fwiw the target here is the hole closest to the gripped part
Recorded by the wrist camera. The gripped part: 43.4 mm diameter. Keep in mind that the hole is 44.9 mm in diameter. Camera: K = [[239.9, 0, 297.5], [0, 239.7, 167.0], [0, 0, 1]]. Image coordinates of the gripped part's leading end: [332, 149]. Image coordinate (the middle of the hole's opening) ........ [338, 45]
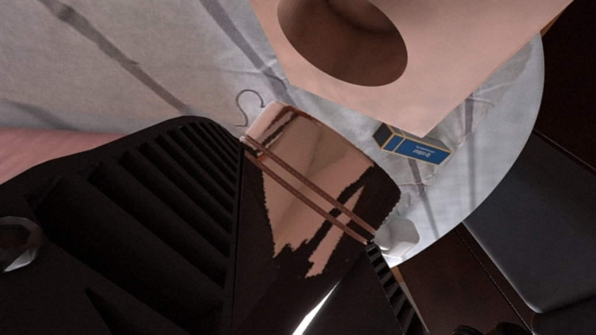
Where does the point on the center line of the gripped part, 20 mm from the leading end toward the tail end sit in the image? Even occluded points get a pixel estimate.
[289, 208]
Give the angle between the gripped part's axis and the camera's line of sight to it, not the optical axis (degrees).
80.3
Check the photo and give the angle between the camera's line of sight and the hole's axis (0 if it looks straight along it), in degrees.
60.2
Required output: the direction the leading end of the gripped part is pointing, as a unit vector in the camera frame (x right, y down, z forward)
[0.60, -0.80, 0.03]
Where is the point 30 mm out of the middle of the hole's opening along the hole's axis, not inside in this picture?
[295, 126]
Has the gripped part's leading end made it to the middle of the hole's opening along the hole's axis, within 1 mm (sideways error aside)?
No
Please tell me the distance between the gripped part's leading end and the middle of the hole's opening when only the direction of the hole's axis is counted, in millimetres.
32.9
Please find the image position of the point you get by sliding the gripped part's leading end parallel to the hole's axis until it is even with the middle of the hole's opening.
[386, 46]
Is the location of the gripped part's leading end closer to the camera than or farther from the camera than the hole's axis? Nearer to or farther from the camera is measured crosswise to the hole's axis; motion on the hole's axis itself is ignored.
Closer
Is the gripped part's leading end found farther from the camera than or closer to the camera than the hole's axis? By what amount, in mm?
10.6 mm closer
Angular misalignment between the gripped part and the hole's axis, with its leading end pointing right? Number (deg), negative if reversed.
9.3
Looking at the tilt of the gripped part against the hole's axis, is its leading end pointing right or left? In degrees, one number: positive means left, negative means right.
-9.3
